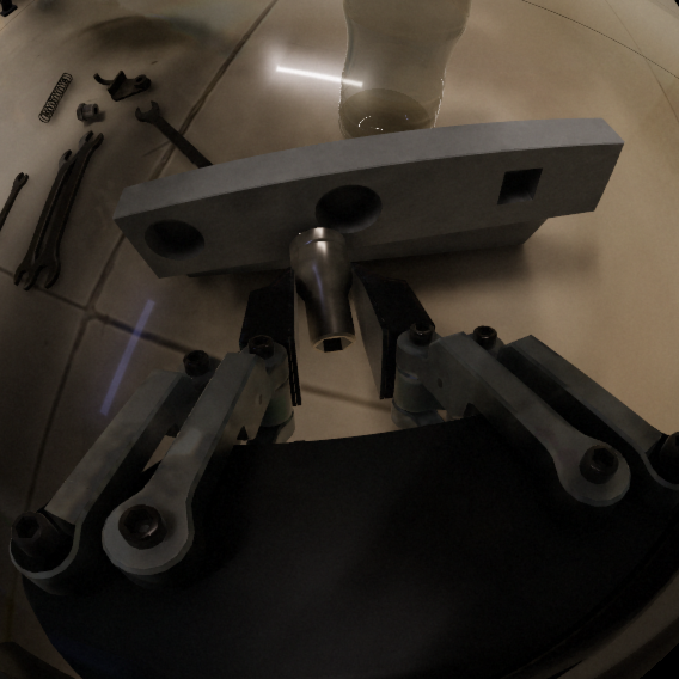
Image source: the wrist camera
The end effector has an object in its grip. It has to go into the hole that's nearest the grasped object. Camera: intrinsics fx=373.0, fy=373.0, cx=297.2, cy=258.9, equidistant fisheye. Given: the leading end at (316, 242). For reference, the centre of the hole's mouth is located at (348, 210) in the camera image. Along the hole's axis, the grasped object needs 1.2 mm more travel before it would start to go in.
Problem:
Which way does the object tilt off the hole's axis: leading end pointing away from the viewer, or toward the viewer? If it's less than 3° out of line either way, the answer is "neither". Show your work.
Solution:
If it were straight, the object would be seen about 49° from end-on
It's seen about 51° from end-on
Its tail end leans 51 - 49 = 2° away from the viewer, so its leading end points toward the viewer
Answer: neither
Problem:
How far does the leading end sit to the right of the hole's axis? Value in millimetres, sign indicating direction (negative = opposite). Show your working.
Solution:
Leading end at (316, 242), hole at (348, 210)
Gap along the axis ≈ 1.2 mm
Pushed straight in, it lands at (316, 240)
Its miss has a component of 35.9 px to the left
Scale that way ≈ 2.74 px/mm
Offset = 35.9 / 2.74 = 13.1 mm
Answer: -13.1
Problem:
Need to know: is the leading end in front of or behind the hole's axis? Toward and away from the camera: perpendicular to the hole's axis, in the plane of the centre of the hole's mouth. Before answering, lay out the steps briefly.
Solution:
Leading end at (316, 242), hole at (348, 210)
Gap along the axis ≈ 1.2 mm
Pushed straight in, it lands at (316, 240)
Its miss has a component of 24.9 px away from the viewer
Scale that way ≈ 1.86 px/mm
Offset = 24.9 / 1.86 = 13.4 mm
Answer: Behind
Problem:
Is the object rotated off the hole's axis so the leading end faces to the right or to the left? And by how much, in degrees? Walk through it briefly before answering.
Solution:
Leading end at (316, 242)
30 mm back along its center line: (328, 312)
If it were straight, that would be at (323, 311)
The difference has a component of 4.8 px to the right
At about 3.02 px/mm, that's 4.8 / 3.02 = 1.6 mm
Its tail end leans asin(1.6 / 30) = 3° that way, so its leading end points to the left
Answer: Left, 3°
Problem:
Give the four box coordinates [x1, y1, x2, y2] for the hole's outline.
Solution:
[314, 184, 382, 233]
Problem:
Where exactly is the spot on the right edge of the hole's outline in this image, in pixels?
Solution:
(382, 206)
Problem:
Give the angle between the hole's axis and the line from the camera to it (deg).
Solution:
45°
